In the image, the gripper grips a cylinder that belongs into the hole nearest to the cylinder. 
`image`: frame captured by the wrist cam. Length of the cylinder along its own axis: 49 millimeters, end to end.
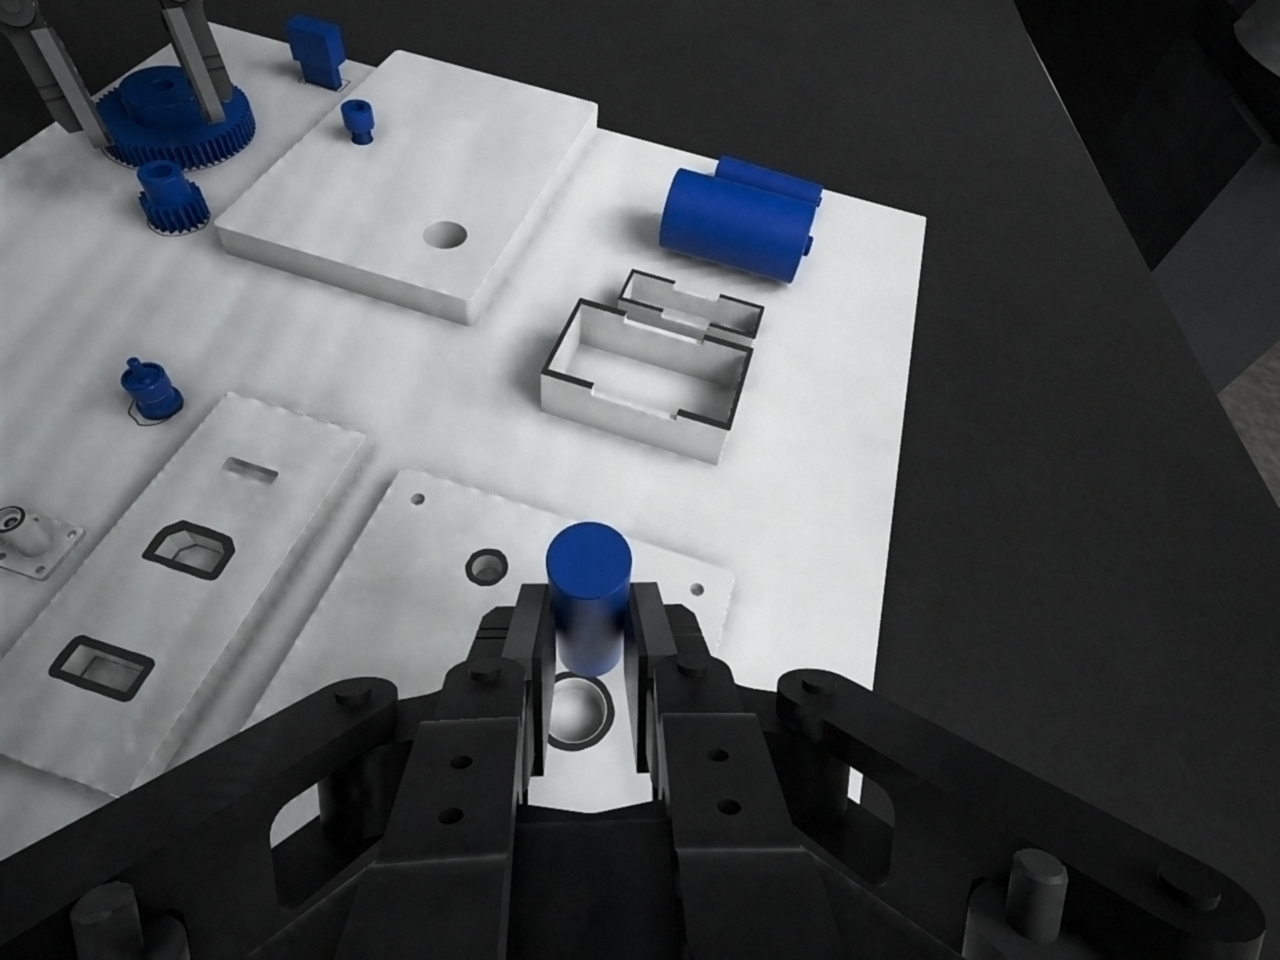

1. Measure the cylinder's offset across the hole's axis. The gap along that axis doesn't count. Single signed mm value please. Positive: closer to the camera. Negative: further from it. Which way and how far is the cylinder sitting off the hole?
-7.6

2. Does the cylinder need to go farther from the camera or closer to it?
Closer to the camera, by 7.6 mm.

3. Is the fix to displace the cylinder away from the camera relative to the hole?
No

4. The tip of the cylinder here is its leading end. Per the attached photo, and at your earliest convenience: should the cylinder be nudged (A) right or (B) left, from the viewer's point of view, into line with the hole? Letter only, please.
B

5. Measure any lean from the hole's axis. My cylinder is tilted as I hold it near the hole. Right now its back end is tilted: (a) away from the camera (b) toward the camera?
b

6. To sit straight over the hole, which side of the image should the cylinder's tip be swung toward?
Left

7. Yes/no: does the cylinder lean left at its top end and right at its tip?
yes

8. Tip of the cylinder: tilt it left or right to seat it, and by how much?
Left by 3°
